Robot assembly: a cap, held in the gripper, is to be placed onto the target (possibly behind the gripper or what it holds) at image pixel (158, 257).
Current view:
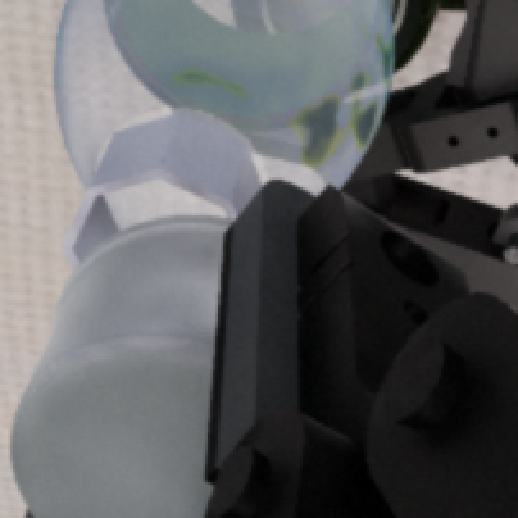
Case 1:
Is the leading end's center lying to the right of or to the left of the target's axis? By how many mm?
Right, 8.9 mm

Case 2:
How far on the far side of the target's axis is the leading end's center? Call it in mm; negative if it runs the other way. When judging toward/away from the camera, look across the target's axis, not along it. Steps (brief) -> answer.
Leading end at (209, 349), target at (158, 257)
Gap along the axis ≈ 31.5 mm
Pushed straight on, it lands at (240, 208)
Its miss has a component of 68.9 px to the near side
Scale that way ≈ 6.33 px/mm
Offset = 68.9 / 6.33 = 10.9 mm
=> -10.9

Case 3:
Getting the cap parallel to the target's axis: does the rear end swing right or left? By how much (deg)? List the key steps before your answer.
Leading end at (209, 349)
20 mm back along its center line: (174, 472)
If it were straight, that would be at (181, 473)
The difference has a component of 7.0 px left
At about 10.53 px/mm, that's 7.0 / 10.53 = 0.7 mm
Its rear end leans asin(0.7 / 20) = 2° that way, so its leading end points right
=> Right, 2 deg
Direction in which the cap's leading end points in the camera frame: [0.16, -0.53, 0.83]
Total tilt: 2 deg
